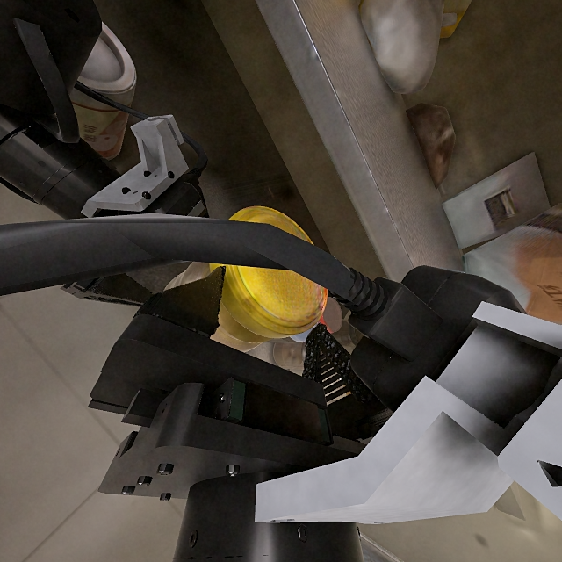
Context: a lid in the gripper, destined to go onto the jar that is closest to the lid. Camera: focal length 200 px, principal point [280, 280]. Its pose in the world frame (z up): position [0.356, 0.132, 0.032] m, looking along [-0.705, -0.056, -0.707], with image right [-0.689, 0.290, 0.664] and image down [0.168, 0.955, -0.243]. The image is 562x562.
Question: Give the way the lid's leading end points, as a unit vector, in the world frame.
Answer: [0.00, 0.08, -1.00]
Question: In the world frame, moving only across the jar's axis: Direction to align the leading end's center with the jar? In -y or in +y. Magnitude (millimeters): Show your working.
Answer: Move down in the image ≈ 9.9 mm, along [-0.12, 0.99, 0.00]
Move away from the camera ≈ 5.4 mm, along [-0.99, -0.12, 0.00]
y: 9.9 × 0.99 + 5.4 × -0.12 = 9.2 mm
=> +y, 9.2 mm
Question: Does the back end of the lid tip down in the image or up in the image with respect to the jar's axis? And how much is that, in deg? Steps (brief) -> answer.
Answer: Leading end at [271, 273]
10 mm back along its center line: [278, 269]
If it were straight, that would be at [278, 270]
The difference has a component of 0.9 px up in the image
At about 1.12 px/mm, that's 0.9 / 1.12 = 0.8 mm
Its back end leans asin(0.8 / 10) = 5° that way, so its leading end points down in the image
=> Up, 5°
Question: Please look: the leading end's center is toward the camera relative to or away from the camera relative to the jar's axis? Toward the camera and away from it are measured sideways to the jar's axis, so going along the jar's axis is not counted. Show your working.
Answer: Leading end at [271, 273], jar at [258, 289]
Gap along the axis ≈ 35.0 mm
Pushed straight on, it lands at [250, 282]
Its miss has a component of 4.1 px toward the camera
Scale that way ≈ 0.75 px/mm
Offset = 4.1 / 0.75 = 5.5 mm
=> Toward
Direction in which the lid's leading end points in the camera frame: [-0.63, 0.32, 0.70]
